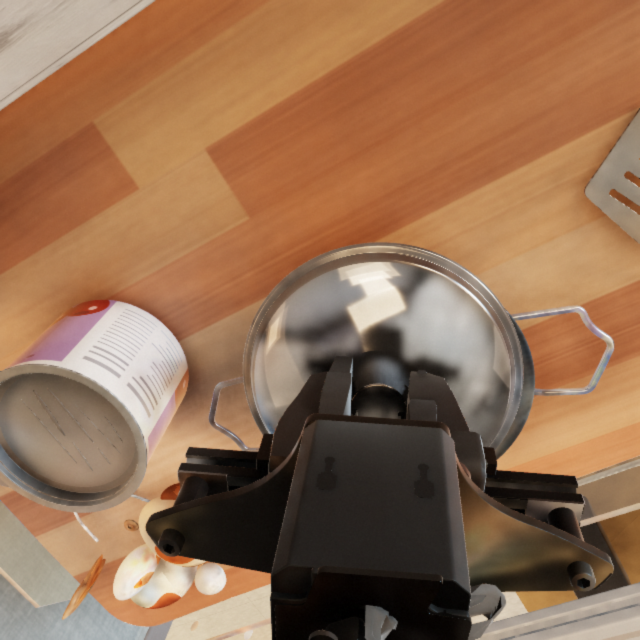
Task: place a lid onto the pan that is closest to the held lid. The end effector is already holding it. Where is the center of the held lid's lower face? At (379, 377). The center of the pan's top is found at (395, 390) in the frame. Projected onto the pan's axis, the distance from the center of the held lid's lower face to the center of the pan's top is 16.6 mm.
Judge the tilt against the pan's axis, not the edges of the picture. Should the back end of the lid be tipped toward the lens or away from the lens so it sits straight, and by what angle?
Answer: Away from the lens, 7.5°
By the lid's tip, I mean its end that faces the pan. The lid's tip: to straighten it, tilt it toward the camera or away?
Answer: Toward, by 7.5°.
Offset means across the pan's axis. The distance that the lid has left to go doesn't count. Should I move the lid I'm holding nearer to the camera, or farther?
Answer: I should move it farther.
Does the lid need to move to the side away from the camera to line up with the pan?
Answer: Yes
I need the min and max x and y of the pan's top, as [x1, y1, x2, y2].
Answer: [263, 264, 535, 494]
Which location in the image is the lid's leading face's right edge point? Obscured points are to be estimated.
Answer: (522, 384)
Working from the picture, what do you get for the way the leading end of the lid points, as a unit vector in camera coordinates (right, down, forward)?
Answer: [0.11, -0.33, 0.94]
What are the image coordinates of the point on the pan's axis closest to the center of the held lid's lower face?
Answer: (395, 417)
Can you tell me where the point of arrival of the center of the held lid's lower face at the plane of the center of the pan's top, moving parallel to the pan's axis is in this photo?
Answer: (381, 352)
